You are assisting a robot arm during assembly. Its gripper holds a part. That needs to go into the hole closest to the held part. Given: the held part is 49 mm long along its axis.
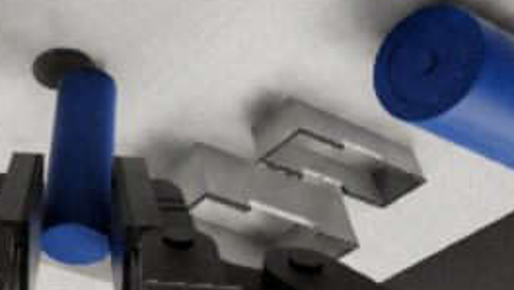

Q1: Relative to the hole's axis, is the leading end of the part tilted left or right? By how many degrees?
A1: 5° right

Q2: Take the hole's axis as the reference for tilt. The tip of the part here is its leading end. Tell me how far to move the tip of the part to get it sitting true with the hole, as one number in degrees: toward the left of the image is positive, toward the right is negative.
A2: 5°

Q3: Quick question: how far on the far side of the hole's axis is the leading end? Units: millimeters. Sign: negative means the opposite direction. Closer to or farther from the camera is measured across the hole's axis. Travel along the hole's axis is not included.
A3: 4.4

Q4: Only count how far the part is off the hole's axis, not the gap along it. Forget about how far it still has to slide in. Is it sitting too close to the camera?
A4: No

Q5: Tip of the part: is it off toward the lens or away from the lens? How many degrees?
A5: Away from the lens, 4°

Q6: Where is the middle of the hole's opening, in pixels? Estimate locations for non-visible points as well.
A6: (63, 70)

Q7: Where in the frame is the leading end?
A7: (87, 87)

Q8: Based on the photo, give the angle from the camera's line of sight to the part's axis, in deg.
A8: 45

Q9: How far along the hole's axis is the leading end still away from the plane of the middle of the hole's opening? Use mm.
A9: 2.5 mm

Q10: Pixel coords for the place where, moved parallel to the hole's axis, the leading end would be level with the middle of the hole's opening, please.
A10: (87, 80)
